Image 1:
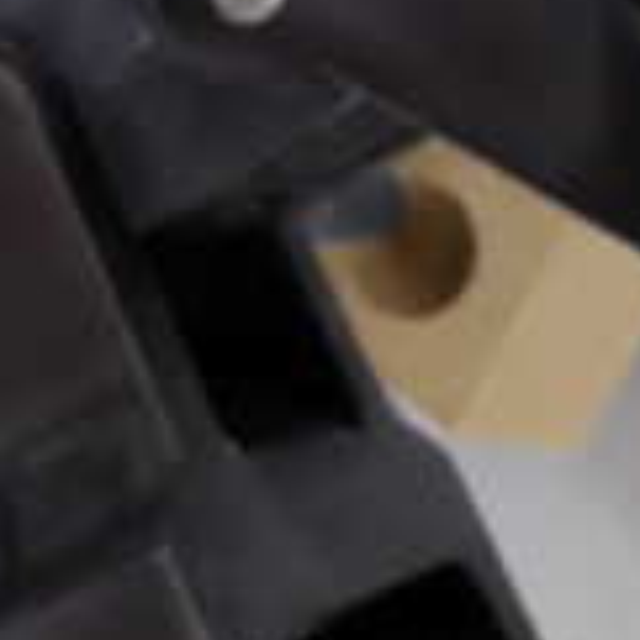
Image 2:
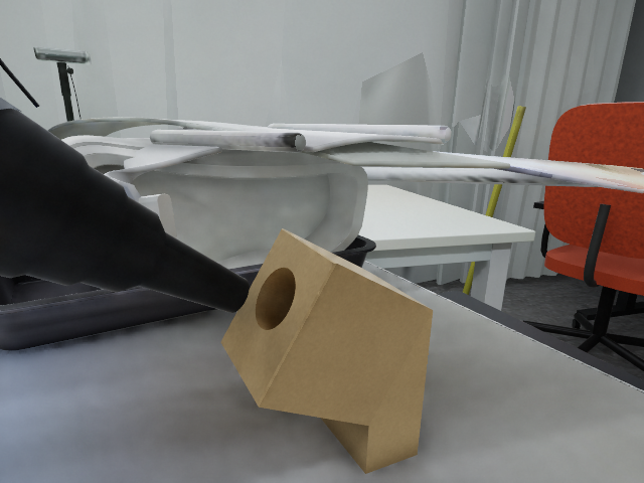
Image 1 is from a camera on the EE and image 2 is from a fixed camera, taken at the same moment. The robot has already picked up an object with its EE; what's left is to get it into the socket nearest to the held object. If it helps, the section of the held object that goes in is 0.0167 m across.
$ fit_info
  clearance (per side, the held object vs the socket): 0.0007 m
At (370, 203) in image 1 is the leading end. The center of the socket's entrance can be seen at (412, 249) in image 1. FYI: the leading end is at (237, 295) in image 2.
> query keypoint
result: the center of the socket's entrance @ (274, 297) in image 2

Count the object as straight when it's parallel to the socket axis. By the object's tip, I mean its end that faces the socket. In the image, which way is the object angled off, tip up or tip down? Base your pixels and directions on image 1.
Tip up
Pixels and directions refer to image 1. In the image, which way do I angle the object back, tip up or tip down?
Tip down
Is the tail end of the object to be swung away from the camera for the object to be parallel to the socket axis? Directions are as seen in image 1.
Yes
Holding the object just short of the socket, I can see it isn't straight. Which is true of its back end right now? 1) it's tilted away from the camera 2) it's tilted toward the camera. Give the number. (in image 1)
2
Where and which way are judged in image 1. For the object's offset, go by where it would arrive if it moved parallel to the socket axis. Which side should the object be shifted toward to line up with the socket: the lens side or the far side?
the lens side
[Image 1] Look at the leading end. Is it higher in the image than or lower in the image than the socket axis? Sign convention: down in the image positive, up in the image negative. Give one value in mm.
-4.1
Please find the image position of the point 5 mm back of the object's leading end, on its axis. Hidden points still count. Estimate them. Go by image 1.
(353, 200)
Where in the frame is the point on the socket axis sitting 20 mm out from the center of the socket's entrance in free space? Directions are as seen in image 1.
(338, 228)
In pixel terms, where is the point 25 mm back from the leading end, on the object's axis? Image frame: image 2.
(153, 259)
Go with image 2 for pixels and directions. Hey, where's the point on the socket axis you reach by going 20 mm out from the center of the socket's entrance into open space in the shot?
(211, 274)
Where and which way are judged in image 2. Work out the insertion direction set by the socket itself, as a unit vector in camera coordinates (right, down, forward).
[0.73, 0.37, 0.58]
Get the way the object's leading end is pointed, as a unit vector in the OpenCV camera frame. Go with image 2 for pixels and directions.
[0.66, 0.42, 0.62]
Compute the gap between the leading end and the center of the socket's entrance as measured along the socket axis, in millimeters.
9.1 mm
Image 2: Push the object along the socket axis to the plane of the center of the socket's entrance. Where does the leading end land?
(263, 304)
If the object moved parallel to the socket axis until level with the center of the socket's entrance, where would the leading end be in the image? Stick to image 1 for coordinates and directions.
(402, 212)
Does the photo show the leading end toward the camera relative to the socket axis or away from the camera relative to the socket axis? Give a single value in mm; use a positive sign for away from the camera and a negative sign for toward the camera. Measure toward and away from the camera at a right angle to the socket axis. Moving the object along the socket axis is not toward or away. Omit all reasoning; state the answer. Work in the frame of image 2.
4.1
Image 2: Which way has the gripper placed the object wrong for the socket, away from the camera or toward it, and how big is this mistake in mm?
Away from the camera, 4.1 mm.
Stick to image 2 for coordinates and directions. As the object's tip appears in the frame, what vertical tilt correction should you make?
Tip tilted up
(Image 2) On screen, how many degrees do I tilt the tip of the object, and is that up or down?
3°, up
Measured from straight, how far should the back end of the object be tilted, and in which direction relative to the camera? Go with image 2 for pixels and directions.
4°, away from the camera
